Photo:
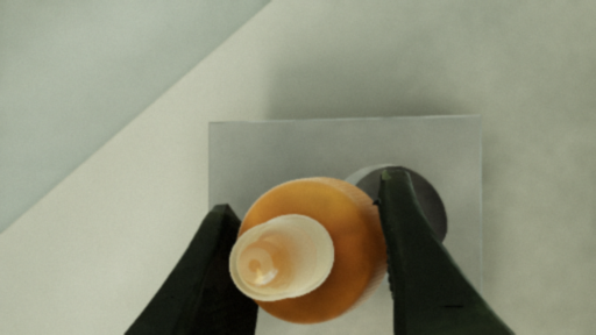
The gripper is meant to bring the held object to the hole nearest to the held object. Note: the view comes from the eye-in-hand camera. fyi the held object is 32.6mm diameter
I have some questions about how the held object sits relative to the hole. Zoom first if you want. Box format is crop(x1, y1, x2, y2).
crop(200, 15, 520, 335)
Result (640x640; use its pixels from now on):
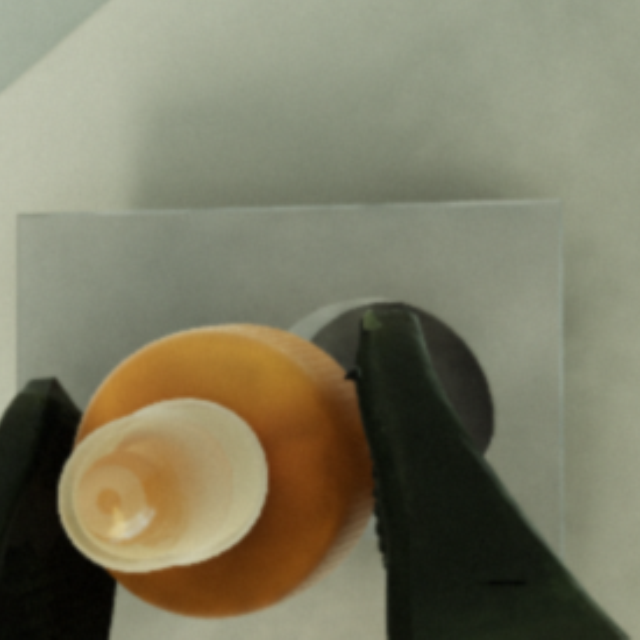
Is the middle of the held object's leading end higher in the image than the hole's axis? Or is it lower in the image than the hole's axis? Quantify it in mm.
Lower, 3 mm
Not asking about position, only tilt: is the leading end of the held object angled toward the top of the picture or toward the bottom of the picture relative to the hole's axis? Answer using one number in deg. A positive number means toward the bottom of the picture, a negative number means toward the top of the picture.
5.0
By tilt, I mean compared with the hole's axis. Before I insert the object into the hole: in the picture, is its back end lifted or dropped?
Lifted
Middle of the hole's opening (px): (369, 419)
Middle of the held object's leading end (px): (242, 462)
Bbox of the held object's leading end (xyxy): [113, 325, 380, 602]
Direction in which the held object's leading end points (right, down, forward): [0.27, 0.10, 0.96]
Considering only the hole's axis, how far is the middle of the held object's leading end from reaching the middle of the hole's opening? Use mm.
Can't tell exactly from nearly end-on: probably 20 to 38 mm. A side view would settle it.
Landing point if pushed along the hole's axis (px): (285, 440)
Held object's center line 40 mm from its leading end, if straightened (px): (140, 516)
